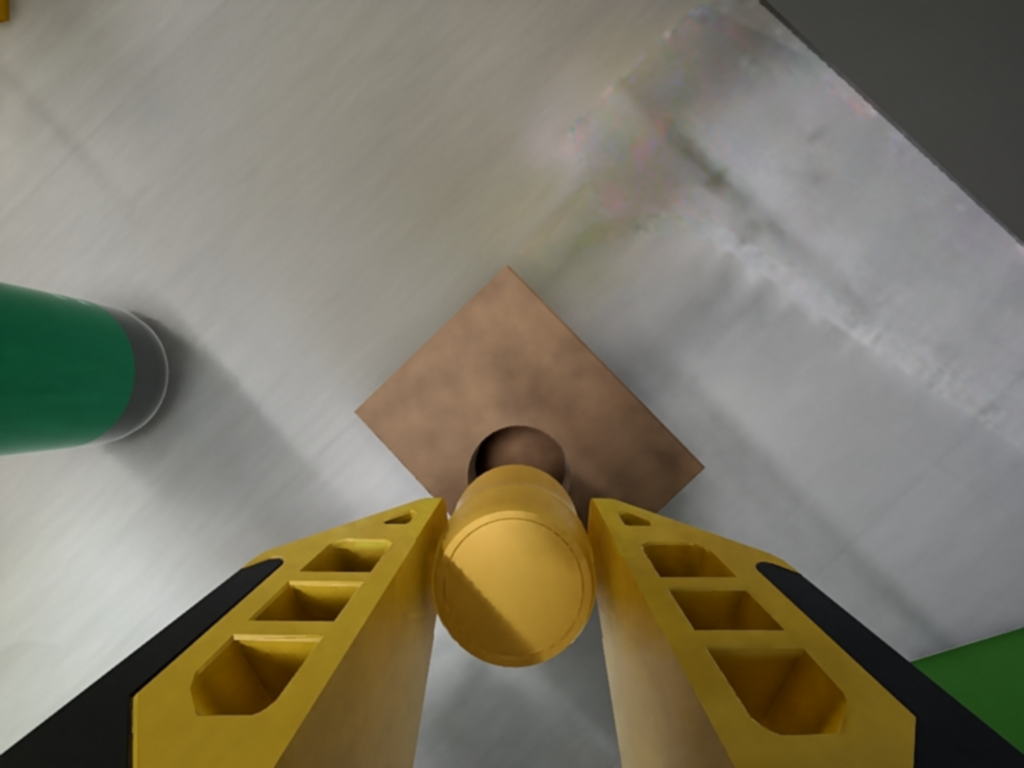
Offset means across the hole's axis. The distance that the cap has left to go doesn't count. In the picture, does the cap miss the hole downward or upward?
It misses downward in the picture.
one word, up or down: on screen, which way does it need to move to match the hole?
up
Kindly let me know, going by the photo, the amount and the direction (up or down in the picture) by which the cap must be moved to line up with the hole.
Up, 6 mm
